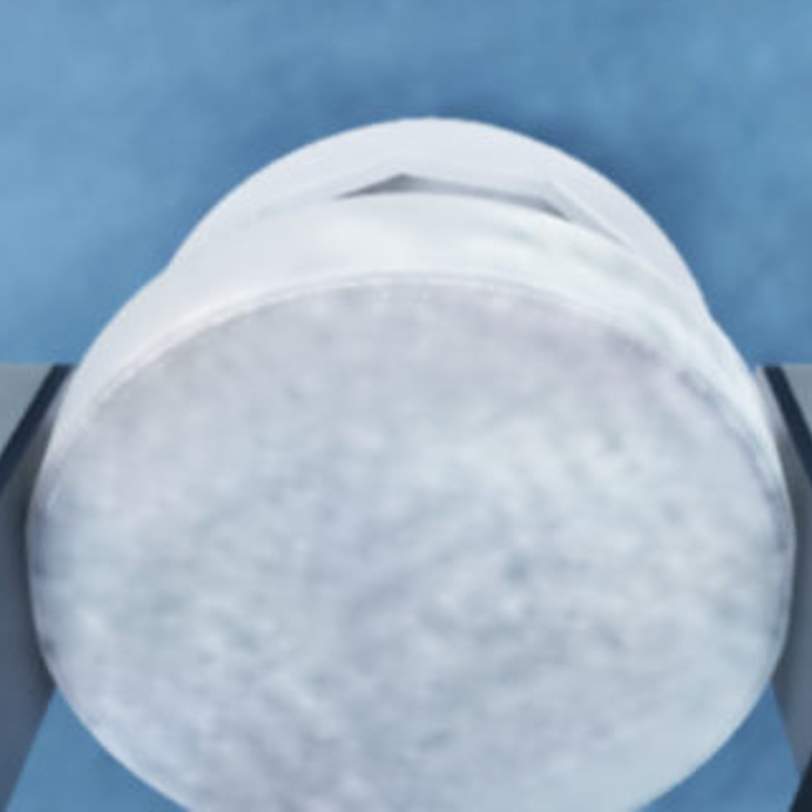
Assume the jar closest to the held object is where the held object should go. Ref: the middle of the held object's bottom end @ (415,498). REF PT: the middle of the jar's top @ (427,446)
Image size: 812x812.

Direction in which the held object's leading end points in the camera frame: [-0.01, -0.45, 0.89]
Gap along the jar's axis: 14.3 mm

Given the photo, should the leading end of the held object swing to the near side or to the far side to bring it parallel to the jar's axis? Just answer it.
Far side

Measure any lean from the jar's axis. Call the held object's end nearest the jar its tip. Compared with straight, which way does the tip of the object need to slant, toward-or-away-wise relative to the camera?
Away from the camera

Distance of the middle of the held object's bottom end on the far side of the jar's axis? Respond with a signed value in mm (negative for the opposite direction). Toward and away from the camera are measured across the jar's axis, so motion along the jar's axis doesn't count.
0.0
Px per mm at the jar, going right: 11.6
